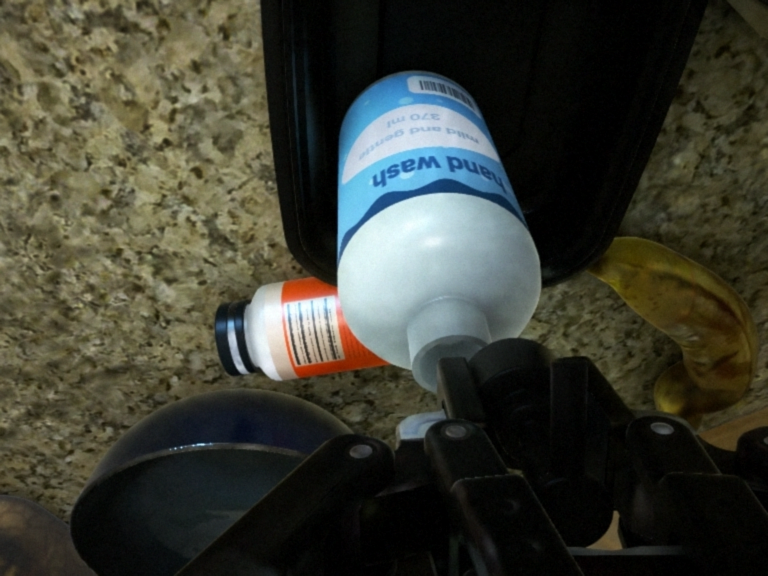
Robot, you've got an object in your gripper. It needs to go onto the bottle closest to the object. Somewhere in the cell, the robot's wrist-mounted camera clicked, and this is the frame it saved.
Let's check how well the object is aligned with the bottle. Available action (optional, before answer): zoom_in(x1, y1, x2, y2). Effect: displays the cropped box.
zoom_in(310, 186, 700, 576)
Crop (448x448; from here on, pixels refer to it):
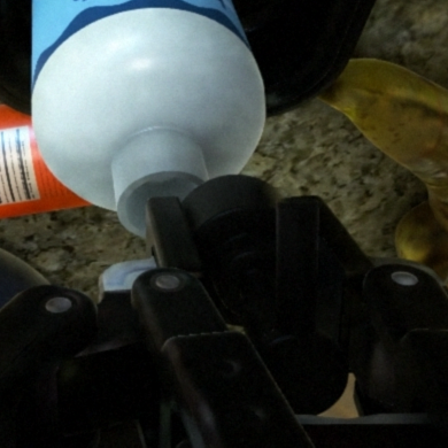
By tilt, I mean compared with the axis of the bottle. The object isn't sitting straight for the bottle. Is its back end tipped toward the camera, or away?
Toward
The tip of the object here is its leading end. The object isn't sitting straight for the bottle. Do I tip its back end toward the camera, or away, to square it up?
Away
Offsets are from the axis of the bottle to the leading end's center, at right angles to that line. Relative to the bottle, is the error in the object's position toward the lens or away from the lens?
Toward the lens
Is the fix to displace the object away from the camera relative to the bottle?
Yes
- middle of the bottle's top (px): [165, 206]
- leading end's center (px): [232, 229]
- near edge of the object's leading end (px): [218, 174]
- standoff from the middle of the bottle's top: 13 mm
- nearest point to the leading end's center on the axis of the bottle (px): [173, 246]
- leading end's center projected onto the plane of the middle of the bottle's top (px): [221, 190]
